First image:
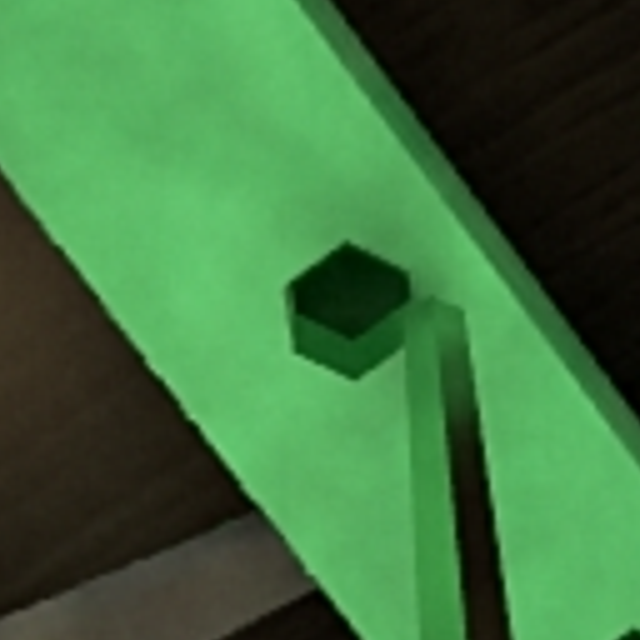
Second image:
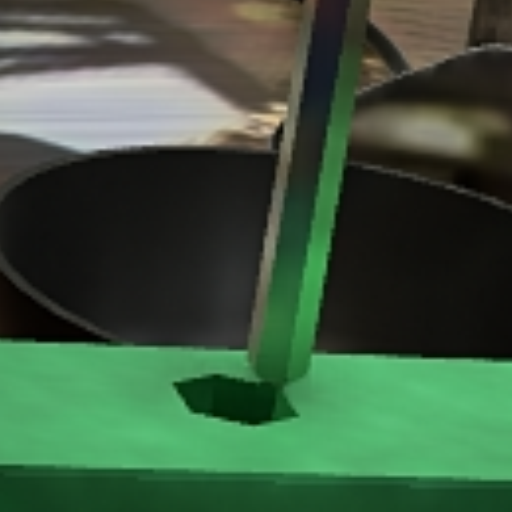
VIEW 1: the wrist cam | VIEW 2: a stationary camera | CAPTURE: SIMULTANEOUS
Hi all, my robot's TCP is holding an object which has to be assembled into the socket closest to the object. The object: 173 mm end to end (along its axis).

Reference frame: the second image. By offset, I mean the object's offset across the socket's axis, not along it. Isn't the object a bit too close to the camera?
No
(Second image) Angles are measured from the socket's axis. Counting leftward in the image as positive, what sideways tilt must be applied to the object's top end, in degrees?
-2°
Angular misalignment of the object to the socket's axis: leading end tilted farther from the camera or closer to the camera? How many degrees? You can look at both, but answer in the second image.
Closer, 2°
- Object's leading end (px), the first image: (434, 328)
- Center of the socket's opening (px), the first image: (350, 311)
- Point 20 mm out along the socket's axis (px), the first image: (352, 380)
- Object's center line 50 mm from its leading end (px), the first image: (492, 496)
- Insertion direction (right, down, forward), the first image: [-0.11, -0.16, 0.98]
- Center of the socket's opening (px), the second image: (235, 399)
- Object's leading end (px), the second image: (275, 376)
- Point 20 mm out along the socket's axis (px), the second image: (283, 133)
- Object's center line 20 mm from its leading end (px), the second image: (315, 108)
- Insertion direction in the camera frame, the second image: [-0.19, 0.94, 0.27]
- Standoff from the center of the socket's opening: 0 mm
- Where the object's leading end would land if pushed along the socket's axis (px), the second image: (274, 380)
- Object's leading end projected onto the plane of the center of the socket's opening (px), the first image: (434, 327)
